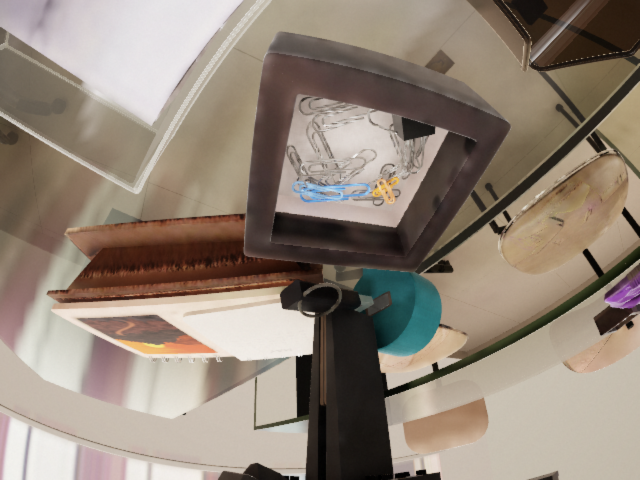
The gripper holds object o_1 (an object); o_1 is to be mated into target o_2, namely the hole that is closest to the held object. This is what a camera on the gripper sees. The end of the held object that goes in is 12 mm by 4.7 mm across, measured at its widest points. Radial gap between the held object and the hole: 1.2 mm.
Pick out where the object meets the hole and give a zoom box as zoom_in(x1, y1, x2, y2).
zoom_in(290, 240, 410, 360)
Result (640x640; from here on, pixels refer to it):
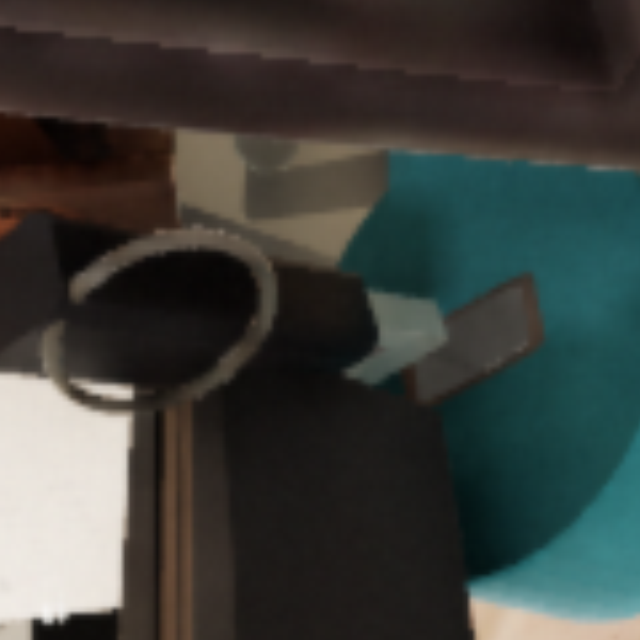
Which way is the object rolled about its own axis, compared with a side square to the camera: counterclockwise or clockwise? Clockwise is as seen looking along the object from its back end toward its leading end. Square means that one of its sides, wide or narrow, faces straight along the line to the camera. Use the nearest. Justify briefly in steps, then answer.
Across its leading end, its midline runs from (389, 326) to (402, 368)
Square to the camera, that would run from (399, 323) to (393, 370)
So it's rolled about 31° counterclockwise
Final answer: counterclockwise
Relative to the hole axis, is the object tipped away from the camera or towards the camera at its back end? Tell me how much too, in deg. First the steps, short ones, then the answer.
If it were straight, the object would be seen about 47° from end-on
It's seen about 39° from end-on
Its back end leans 47 - 39 = 8° towards the camera, so its leading end points away from the camera
Final answer: towards, 8°
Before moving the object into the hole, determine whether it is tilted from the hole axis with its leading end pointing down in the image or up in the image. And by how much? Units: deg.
up, 9°
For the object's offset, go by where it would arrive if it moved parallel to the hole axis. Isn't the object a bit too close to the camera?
No
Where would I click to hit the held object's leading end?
(396, 347)
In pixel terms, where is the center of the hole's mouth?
(469, 344)
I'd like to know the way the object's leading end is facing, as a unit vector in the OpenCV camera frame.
[0.73, 0.23, 0.64]
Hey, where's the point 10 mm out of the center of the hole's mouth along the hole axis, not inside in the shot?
(398, 316)
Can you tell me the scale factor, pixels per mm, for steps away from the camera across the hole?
7.3
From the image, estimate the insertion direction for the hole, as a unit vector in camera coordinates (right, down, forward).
[0.77, 0.39, 0.50]
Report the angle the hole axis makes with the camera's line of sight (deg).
45°
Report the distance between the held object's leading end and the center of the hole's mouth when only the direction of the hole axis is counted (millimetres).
6.2 mm
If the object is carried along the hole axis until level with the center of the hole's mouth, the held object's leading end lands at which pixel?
(439, 363)
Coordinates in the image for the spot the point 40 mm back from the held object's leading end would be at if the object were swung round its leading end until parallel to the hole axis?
(57, 213)
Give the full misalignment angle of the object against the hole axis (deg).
12°
